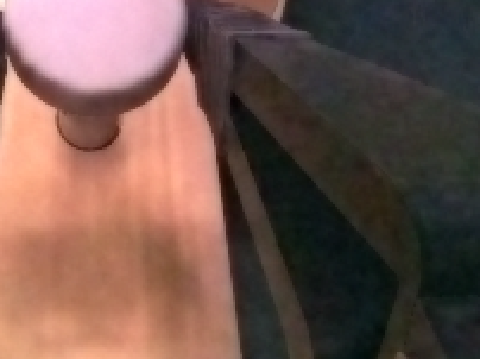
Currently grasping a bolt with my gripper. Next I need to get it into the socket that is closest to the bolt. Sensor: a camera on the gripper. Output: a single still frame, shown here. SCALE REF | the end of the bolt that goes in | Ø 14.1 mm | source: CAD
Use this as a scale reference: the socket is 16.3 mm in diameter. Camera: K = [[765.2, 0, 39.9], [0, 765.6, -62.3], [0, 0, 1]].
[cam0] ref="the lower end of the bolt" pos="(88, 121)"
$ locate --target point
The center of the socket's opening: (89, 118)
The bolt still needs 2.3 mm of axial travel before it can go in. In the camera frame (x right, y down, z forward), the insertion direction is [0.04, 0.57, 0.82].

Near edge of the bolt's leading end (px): (87, 149)
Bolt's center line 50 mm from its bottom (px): (94, 22)
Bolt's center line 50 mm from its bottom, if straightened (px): (90, 19)
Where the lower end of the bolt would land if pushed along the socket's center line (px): (87, 124)
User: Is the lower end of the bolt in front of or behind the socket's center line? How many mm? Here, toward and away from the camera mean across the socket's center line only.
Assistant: In front, 1.7 mm
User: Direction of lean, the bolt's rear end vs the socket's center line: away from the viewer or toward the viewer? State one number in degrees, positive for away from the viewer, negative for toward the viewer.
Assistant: -1
